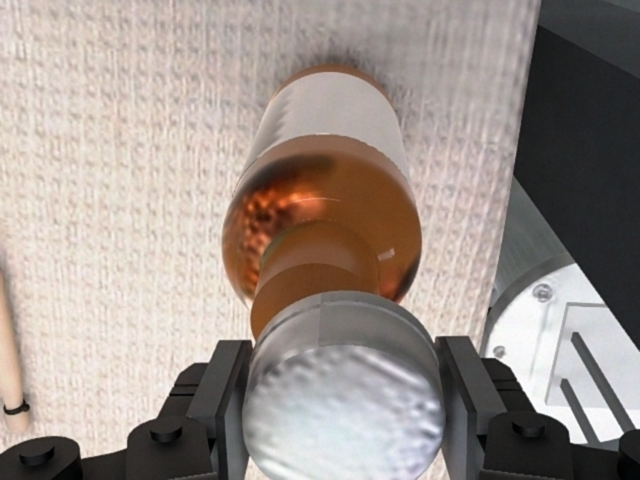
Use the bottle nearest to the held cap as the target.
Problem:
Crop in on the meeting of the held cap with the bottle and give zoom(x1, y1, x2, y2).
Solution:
zoom(170, 160, 490, 480)
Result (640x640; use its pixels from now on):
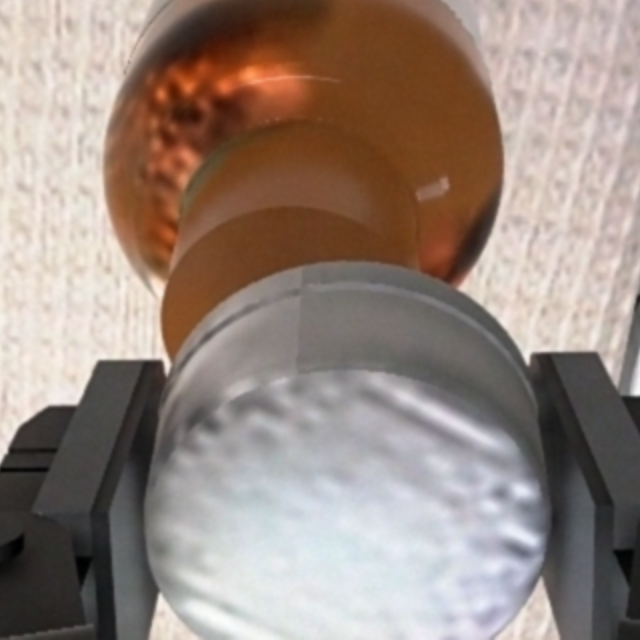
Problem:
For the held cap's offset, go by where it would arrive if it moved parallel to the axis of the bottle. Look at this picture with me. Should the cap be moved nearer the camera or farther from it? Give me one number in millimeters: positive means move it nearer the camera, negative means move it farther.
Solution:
-5.9 mm
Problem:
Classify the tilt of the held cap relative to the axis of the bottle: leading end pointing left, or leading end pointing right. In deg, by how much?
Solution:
0°
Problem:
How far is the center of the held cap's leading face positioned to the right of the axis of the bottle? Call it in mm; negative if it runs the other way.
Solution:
6.5
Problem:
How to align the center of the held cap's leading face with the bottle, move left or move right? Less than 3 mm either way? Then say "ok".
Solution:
Left
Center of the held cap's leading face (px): [348, 425]
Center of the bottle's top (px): [291, 324]
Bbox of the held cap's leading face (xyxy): [160, 260, 537, 574]
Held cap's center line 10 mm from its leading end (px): [350, 483]
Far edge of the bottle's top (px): [293, 433]
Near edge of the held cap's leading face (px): [348, 259]
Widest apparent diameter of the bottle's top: 265 px
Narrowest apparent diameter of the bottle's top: 226 px
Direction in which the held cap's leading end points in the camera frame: [0.01, -0.41, 0.91]
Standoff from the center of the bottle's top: 30.7 mm
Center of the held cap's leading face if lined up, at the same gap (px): [288, 470]
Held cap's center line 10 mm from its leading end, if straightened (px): [350, 483]
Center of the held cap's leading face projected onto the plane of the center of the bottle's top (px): [342, 284]
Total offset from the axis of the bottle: 8.8 mm
